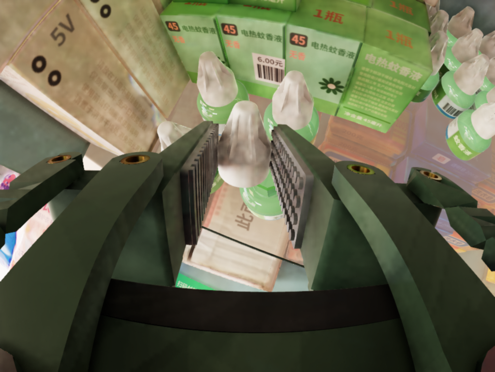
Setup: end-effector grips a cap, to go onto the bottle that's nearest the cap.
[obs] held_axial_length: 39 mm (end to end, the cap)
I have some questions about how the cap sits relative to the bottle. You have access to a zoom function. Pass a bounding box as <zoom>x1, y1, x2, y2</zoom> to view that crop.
<zoom>200, 80, 340, 220</zoom>
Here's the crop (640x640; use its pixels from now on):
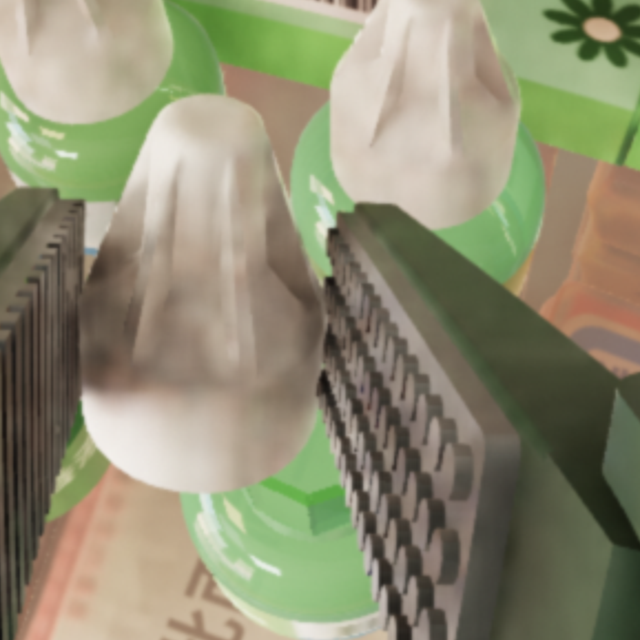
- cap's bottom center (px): (200, 399)
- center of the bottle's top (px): (313, 418)
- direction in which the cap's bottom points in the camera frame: [-0.03, 0.60, 0.80]
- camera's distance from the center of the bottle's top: 13.7 cm
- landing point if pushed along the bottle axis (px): (206, 417)
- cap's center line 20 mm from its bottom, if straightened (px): (174, 332)

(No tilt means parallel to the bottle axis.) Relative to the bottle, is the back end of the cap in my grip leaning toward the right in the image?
Yes

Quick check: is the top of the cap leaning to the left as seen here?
No.

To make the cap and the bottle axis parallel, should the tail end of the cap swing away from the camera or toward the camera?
toward

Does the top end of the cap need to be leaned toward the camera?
Yes

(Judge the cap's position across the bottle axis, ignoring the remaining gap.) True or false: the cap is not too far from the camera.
False

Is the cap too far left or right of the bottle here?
left

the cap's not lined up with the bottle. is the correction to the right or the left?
to the right
